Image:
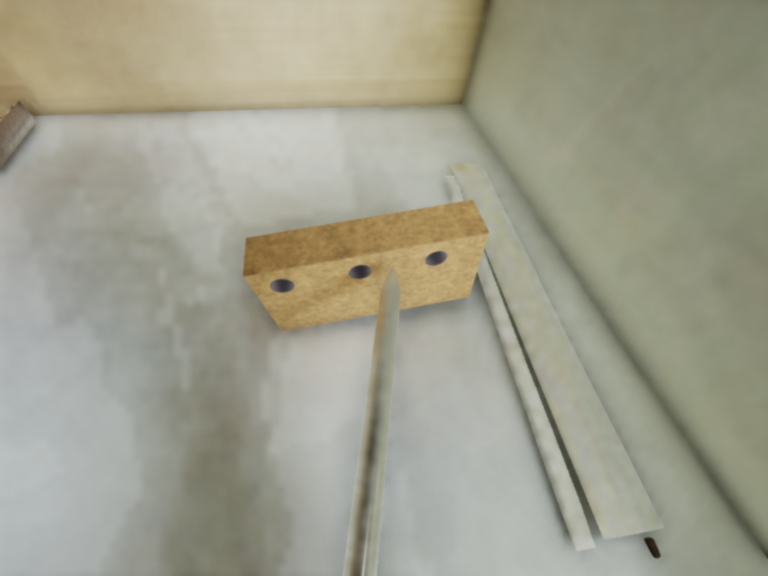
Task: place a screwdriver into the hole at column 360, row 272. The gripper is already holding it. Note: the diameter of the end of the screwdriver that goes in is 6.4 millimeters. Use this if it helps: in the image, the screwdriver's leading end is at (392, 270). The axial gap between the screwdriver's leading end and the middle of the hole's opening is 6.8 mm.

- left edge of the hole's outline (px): (350, 274)
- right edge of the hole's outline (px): (370, 269)
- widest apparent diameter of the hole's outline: 21 px
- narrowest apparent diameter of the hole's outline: 13 px
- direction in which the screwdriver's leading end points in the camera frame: [0.10, -0.81, 0.58]
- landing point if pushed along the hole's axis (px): (389, 255)
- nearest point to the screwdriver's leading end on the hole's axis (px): (363, 287)
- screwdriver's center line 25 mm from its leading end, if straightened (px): (410, 340)

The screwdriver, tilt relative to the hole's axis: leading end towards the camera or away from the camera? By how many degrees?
3° away

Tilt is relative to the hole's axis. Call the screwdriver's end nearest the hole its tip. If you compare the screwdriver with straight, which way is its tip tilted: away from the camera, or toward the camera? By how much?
Away from the camera, 3 degrees

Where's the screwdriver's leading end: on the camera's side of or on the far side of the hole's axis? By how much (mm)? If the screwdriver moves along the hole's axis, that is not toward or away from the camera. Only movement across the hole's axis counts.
6 mm to the camera's side

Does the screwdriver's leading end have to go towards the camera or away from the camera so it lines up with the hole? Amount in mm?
6 mm away

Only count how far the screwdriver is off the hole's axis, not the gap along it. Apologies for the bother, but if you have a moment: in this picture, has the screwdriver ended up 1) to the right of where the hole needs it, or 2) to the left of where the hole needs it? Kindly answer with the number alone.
1

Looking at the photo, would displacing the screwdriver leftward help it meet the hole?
Yes

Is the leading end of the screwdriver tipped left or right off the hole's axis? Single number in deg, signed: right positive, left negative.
16

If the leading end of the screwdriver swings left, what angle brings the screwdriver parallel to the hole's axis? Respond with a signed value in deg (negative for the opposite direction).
16
